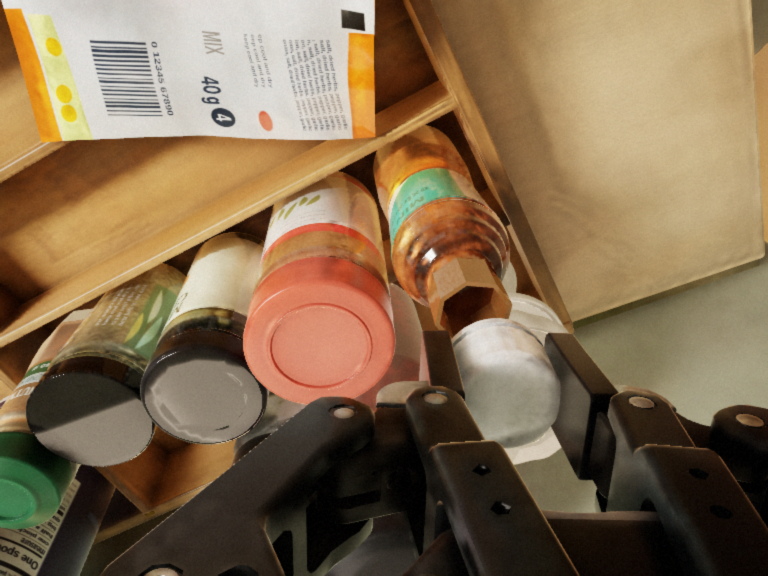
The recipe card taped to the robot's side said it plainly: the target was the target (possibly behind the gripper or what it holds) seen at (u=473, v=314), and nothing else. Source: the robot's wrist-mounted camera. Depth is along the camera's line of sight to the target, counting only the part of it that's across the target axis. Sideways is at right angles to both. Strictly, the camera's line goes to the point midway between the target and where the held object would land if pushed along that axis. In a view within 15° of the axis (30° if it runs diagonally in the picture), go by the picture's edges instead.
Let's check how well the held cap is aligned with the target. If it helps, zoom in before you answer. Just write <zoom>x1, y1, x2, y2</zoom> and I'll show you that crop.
<zoom>360, 230, 570, 440</zoom>
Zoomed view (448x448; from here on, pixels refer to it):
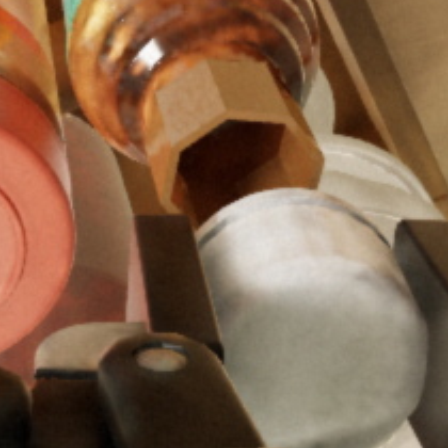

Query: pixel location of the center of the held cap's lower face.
[284, 293]

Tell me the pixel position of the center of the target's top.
[242, 181]

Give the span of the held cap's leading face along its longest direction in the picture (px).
229

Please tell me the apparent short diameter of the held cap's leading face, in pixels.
204

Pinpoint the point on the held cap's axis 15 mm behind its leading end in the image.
[305, 347]

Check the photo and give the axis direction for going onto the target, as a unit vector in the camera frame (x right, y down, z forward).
[-0.07, -0.48, 0.87]

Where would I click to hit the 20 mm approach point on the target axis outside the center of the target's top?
[272, 260]

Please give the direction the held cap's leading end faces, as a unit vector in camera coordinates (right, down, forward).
[0.00, -0.31, 0.95]

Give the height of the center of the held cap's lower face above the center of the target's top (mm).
23

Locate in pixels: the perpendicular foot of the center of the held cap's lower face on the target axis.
[277, 272]

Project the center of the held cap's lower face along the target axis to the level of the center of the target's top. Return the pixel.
[249, 200]

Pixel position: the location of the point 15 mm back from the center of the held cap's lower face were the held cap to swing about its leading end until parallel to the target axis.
[312, 367]

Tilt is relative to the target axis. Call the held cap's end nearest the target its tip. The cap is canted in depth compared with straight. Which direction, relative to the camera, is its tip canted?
Away from the camera

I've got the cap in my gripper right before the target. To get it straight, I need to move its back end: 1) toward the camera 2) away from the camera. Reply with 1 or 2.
2

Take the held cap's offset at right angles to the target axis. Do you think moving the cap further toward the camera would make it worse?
No

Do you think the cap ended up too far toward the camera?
No

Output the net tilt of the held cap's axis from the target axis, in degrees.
12
